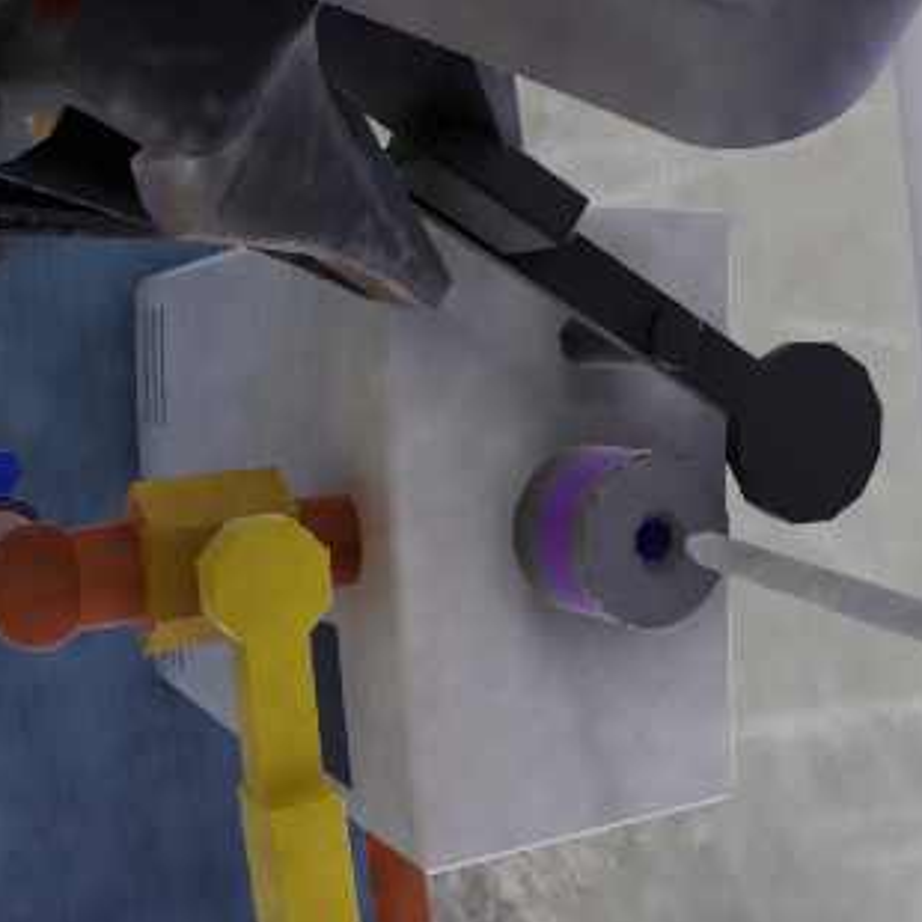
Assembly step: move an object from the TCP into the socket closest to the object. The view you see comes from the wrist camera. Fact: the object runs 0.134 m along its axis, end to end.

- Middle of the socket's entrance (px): (658, 541)
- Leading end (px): (691, 543)

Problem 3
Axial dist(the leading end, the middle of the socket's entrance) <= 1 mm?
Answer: No
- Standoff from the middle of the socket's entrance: 18 mm
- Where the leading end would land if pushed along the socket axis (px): (628, 532)

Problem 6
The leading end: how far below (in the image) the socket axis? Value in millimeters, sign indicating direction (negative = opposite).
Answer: -1

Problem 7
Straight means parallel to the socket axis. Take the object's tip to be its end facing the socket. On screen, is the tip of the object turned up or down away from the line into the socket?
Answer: up

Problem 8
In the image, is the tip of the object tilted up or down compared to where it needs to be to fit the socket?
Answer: up

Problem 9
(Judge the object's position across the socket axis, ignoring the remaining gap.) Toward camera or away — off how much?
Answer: 6 mm toward the camera.

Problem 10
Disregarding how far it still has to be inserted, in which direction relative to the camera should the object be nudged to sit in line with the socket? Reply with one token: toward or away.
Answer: away
